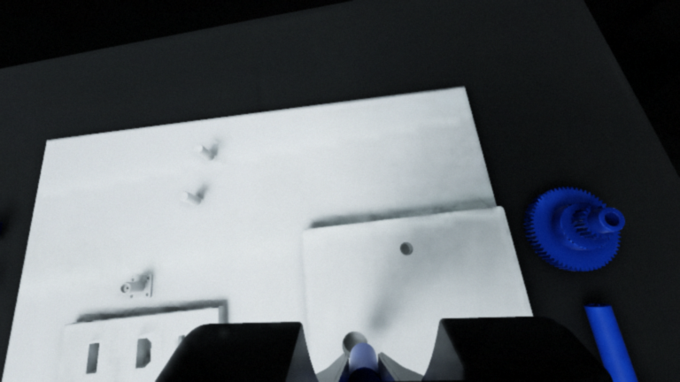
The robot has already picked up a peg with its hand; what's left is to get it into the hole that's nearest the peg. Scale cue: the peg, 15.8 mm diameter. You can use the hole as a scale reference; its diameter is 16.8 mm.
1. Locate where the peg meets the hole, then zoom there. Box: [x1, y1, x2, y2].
[310, 282, 410, 382]
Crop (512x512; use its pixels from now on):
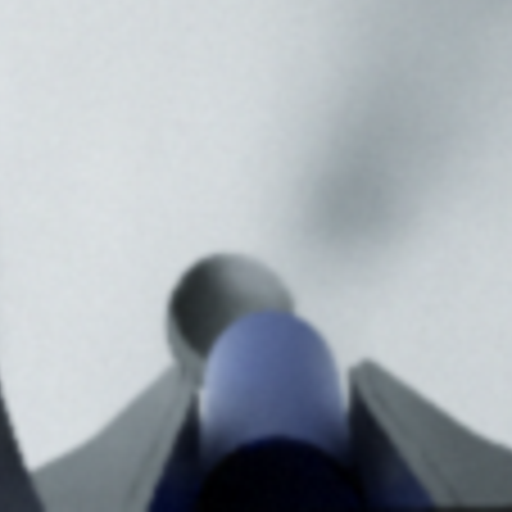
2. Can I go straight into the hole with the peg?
No. Shift the peg 4.9 mm to the left and 1.9 mm toward the top of the picture. Then push it straight in.
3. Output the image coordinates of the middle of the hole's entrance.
[231, 324]
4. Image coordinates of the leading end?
[272, 383]
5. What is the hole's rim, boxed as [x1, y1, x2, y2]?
[167, 253, 296, 396]
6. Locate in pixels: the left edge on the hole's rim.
[165, 323]
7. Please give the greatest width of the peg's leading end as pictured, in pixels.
152 px
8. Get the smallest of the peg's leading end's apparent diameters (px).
133 px
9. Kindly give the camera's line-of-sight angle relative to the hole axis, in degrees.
13 degrees
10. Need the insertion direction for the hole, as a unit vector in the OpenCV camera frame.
[0.06, 0.26, 0.96]
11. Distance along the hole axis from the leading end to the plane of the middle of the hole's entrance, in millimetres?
Can't tell exactly when looking along the axis: roughly 13 to 35 mm. A look from the side would settle it.
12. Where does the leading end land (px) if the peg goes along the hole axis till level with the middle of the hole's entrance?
[269, 341]
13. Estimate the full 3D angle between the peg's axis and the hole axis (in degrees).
1 degree
